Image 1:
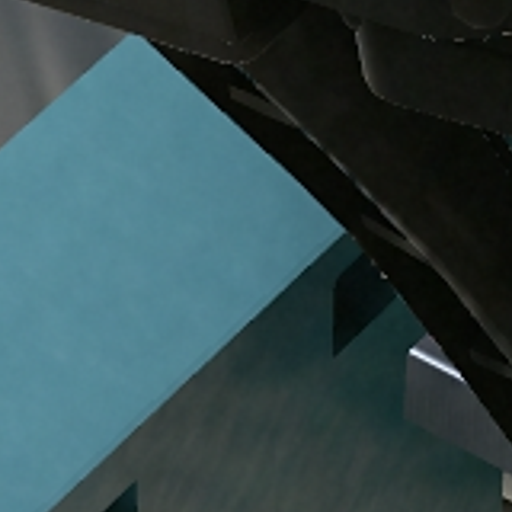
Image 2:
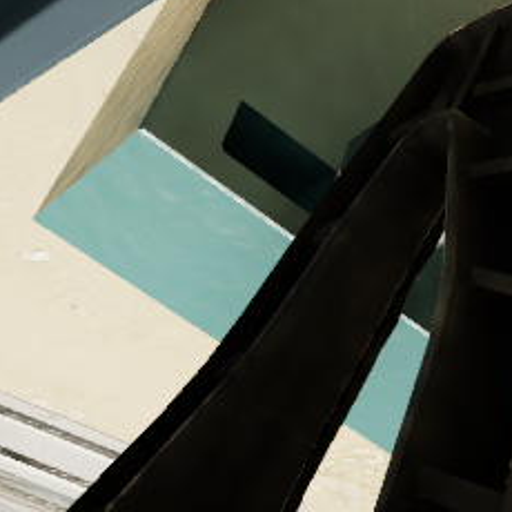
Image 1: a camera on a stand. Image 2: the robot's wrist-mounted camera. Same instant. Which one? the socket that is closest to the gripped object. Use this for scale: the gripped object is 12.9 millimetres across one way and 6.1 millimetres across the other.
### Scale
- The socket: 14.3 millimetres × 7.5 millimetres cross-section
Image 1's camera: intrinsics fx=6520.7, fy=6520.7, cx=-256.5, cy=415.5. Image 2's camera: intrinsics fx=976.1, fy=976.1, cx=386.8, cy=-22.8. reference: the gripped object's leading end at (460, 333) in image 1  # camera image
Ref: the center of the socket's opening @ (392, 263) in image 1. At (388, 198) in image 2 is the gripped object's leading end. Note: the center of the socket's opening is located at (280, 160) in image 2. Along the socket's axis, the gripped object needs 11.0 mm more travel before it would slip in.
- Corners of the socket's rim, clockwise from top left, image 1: (334, 280), (452, 167), (449, 246), (332, 359)
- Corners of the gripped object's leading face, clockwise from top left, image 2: (349, 140), (437, 211), (427, 257), (334, 184)
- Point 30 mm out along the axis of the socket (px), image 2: (469, 28)
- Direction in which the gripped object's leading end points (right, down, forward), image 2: [-0.66, 0.52, 0.54]
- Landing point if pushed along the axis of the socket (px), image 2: (322, 238)
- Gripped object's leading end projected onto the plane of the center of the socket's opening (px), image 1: (327, 268)
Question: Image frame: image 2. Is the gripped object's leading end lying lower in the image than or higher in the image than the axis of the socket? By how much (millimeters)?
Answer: Lower, 9.6 mm
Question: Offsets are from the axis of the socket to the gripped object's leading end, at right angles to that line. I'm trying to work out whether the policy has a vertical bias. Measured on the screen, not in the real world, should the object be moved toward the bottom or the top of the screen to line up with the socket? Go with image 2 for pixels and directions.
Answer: Top
